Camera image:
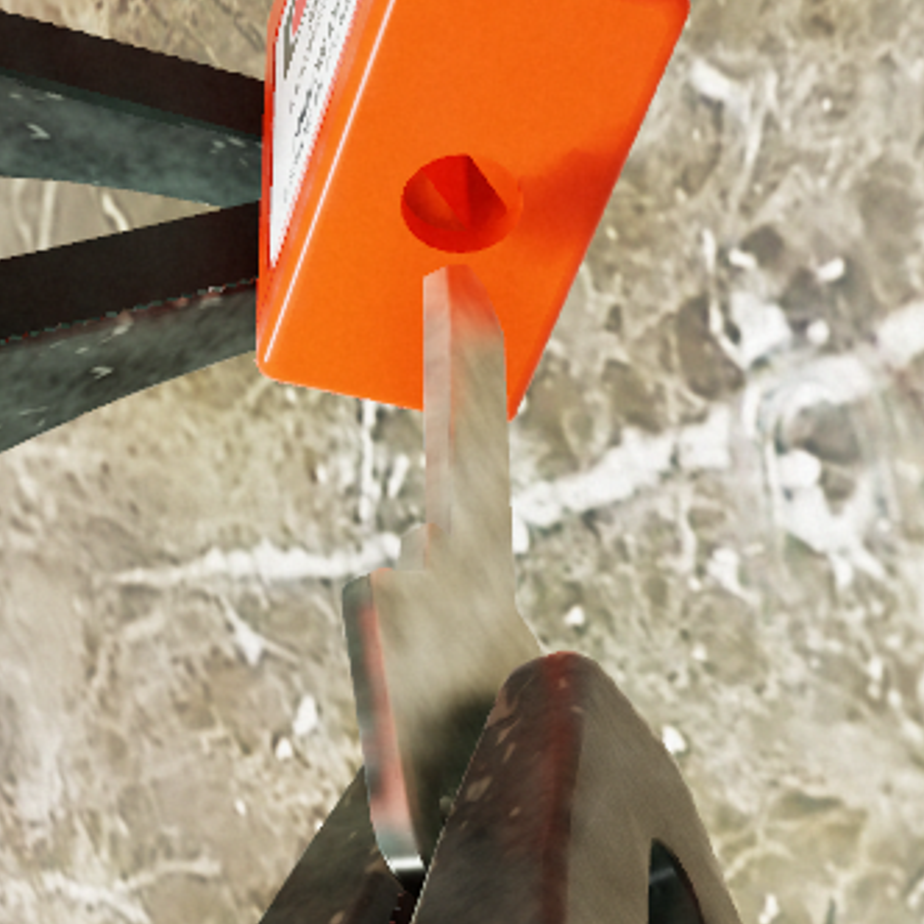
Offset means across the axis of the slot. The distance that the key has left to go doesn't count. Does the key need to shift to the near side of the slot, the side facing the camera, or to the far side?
near

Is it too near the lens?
No

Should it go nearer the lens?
Yes
